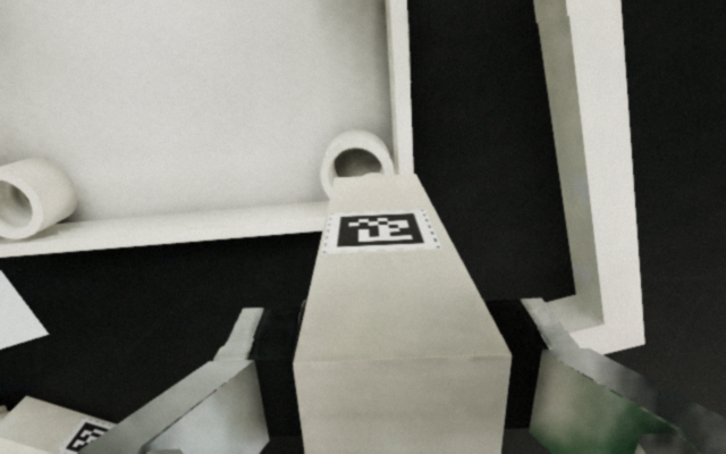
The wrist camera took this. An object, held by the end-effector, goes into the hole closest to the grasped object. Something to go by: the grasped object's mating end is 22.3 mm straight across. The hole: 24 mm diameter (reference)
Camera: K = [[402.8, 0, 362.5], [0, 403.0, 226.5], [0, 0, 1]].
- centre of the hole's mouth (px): [356, 175]
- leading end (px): [374, 194]
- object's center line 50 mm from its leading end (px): [379, 239]
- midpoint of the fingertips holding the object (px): [390, 330]
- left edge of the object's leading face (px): [351, 195]
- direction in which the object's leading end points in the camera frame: [-0.01, -0.37, 0.93]
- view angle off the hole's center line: 14.5 deg
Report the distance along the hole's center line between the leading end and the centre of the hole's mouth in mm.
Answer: Unclear when looking along the axis: roughly 0 to 10 mm. A look from the side would help.
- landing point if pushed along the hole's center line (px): [374, 191]
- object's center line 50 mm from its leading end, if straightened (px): [379, 239]
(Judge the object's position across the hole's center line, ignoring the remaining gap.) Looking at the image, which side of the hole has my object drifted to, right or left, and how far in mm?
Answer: Right, 7 mm
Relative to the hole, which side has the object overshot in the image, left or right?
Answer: Right
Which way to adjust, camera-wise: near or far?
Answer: Near.
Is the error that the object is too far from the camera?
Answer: Yes
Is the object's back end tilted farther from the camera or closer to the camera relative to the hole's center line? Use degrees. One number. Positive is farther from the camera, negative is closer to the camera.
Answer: -0.2
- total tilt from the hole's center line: 0.2 deg
